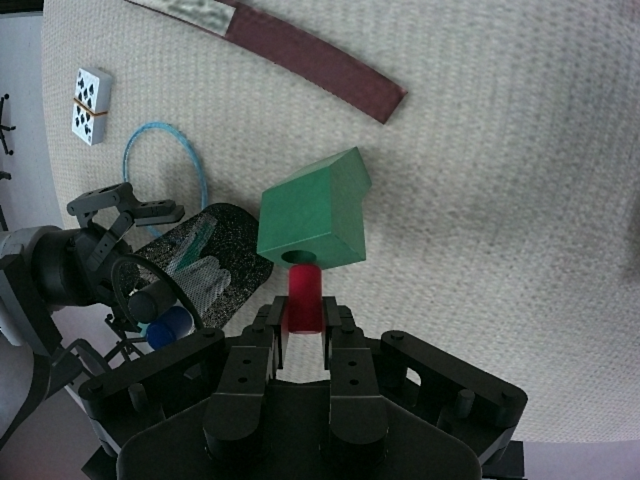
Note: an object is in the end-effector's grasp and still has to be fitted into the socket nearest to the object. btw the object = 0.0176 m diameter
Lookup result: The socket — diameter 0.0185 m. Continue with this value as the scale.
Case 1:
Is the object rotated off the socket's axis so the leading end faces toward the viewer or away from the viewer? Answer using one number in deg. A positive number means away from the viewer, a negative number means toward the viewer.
-1

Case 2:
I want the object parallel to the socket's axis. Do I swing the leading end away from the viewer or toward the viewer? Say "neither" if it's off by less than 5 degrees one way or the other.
neither

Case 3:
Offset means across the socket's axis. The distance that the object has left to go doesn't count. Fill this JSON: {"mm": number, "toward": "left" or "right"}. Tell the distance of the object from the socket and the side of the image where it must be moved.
{"mm": 3.4, "toward": "left"}

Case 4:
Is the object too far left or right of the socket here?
right

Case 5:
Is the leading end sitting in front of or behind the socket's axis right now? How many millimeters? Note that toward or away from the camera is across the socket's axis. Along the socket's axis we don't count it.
Behind, 8.0 mm
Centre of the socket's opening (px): (298, 257)
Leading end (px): (305, 268)
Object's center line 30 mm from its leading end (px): (305, 323)
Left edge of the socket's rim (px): (281, 257)
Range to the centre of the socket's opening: 15.8 cm
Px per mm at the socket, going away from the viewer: 0.7
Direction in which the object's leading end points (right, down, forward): [-0.02, -0.91, 0.42]
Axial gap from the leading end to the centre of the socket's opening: 3.0 mm
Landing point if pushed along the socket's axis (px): (305, 263)
